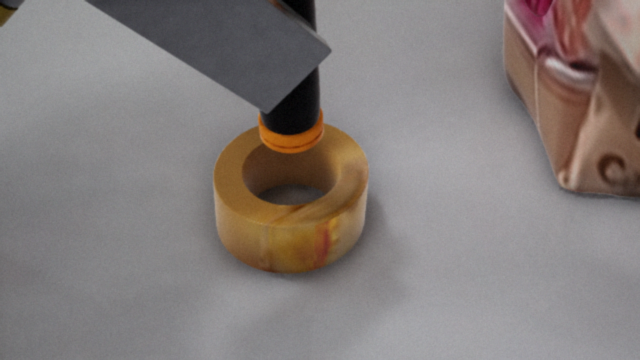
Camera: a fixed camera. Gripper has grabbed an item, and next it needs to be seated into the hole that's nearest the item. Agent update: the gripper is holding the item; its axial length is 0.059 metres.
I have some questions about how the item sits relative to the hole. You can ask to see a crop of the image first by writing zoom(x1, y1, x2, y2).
zoom(220, 60, 390, 230)
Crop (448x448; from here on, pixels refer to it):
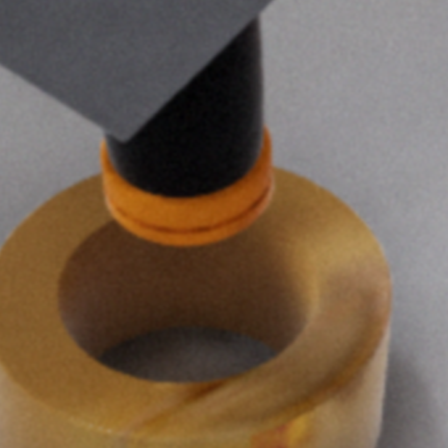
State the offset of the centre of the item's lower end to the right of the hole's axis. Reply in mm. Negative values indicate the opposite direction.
0.3
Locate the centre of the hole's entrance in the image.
(187, 288)
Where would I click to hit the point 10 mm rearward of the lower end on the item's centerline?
(183, 117)
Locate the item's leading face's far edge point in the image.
(188, 130)
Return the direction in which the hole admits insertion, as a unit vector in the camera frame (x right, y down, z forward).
[-0.02, 0.70, 0.72]
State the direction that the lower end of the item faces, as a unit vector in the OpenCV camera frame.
[0.04, 0.68, 0.74]
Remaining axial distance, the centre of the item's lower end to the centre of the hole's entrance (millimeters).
14.1 mm
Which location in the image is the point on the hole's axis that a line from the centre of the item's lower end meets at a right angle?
(187, 193)
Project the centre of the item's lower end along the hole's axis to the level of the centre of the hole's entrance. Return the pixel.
(189, 283)
